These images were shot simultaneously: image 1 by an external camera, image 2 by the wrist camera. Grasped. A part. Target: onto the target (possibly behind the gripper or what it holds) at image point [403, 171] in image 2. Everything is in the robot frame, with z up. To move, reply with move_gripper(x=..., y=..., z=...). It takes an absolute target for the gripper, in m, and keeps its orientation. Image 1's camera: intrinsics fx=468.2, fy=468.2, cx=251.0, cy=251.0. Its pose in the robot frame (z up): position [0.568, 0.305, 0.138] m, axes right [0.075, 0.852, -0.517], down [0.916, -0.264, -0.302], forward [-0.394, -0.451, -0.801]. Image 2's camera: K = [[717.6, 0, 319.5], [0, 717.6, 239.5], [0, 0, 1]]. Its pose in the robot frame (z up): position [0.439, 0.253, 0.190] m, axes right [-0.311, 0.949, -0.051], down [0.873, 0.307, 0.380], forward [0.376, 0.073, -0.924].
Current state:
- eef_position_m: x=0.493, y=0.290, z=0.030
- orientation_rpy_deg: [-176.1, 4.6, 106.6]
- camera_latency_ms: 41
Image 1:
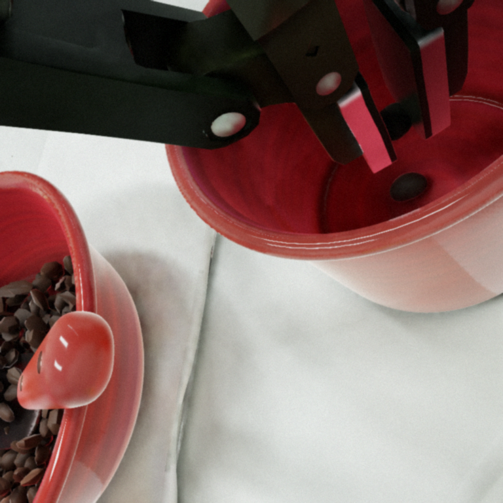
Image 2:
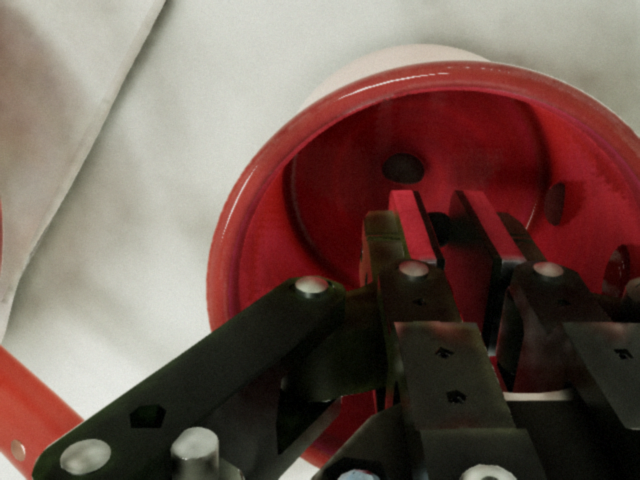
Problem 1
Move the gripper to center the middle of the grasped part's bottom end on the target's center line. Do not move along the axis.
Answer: move_gripper(x=0.492, y=0.284, z=0.030)
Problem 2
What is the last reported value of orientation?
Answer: [-176.1, 4.6, 106.6]
